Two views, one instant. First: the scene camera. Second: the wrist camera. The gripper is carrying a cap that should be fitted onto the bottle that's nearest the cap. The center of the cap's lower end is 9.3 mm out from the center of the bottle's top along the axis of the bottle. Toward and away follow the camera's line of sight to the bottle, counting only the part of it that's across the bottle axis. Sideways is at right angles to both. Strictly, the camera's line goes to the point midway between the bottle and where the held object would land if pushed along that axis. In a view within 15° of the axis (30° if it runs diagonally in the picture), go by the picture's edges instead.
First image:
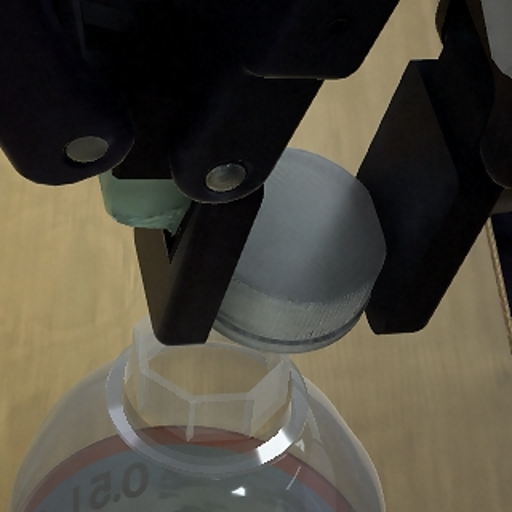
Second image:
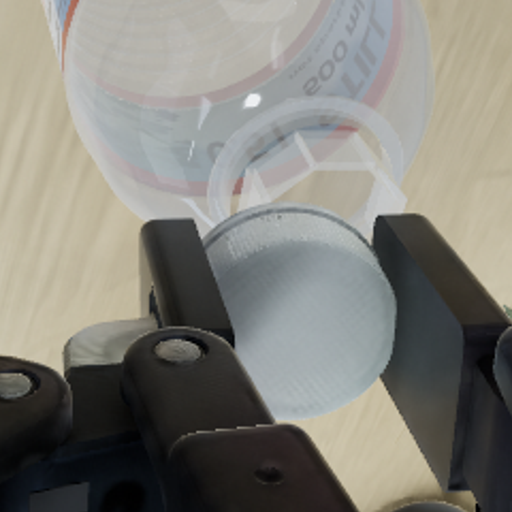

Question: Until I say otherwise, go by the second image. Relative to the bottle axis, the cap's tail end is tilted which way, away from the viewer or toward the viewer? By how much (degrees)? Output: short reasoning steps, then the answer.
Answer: Leading end at [278, 295]
10 mm back along its center line: [293, 326]
If it were straight, that would be at [299, 340]
The difference has a component of 13.7 px toward the viewer
At about 5.38 px/mm, that's 13.7 / 5.38 = 2.5 mm
Its tail end leans asin(2.5 / 10) = 14° that way, so its leading end points away from the viewer
=> Toward, 14°
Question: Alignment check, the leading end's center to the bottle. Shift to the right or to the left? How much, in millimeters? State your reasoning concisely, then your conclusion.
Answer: Leading end at [278, 295], bottle at [328, 225]
Gap along the axis ≈ 9.3 mm
Pushed straight on, it lands at [261, 256]
Its miss has a component of 73.5 px to the left
Scale that way ≈ 6.88 px/mm
Offset = 73.5 / 6.88 = 10.7 mm
=> Right, 10.7 mm
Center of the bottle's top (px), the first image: [210, 345]
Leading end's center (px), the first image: [270, 269]
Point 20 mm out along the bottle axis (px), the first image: [219, 245]
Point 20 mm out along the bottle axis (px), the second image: [374, 310]
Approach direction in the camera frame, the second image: [-0.09, -0.57, 0.82]
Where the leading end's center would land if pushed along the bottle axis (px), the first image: [265, 314]
